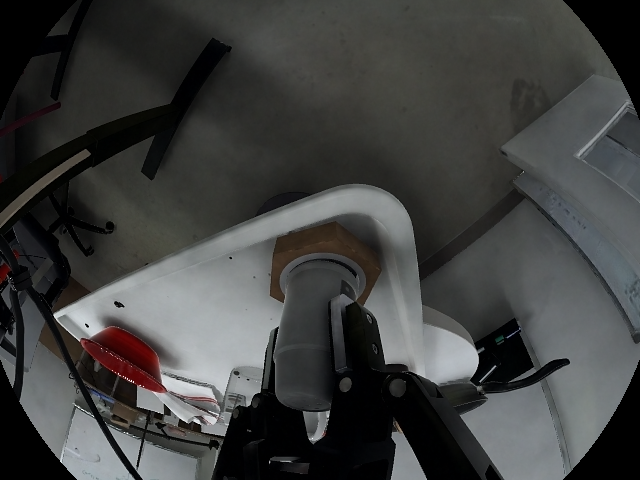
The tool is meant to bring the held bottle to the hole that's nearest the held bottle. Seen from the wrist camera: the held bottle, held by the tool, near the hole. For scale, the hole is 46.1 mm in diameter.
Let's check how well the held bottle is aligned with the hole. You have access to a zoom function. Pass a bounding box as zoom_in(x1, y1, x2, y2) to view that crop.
zoom_in(160, 190, 410, 440)
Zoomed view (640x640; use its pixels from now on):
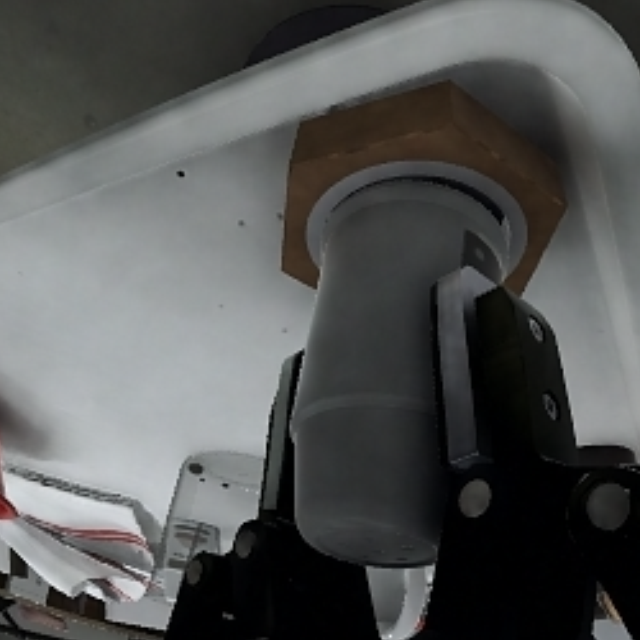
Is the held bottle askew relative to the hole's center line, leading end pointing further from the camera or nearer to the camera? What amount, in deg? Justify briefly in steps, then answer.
Leading end at [414, 253]
50 mm back along its center line: [392, 437]
If it were straight, that would be at [413, 448]
The difference has a component of 9.6 px nearer to the camera
At about 2.0 px/mm, that's 9.6 / 2.0 = 4.8 mm
Its back end leans asin(4.8 / 50) = 6° that way, so its leading end points further from the camera
Final answer: 6° further
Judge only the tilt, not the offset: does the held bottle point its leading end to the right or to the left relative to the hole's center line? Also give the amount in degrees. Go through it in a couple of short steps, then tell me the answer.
Leading end at [414, 253]
50 mm back along its center line: [392, 437]
If it were straight, that would be at [413, 448]
The difference has a component of 21.2 px to the left
At about 5.39 px/mm, that's 21.2 / 5.39 = 3.9 mm
Its back end leans asin(3.9 / 50) = 4° that way, so its leading end points to the right
Final answer: 4° right
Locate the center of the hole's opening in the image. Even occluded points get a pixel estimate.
[416, 244]
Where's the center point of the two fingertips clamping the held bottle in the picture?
[400, 332]
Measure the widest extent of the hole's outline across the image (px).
187
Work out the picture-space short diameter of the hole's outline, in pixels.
124
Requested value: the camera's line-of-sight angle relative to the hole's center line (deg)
48
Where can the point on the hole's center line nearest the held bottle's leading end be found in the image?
[416, 256]
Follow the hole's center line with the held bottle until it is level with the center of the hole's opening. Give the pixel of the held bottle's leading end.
[414, 242]
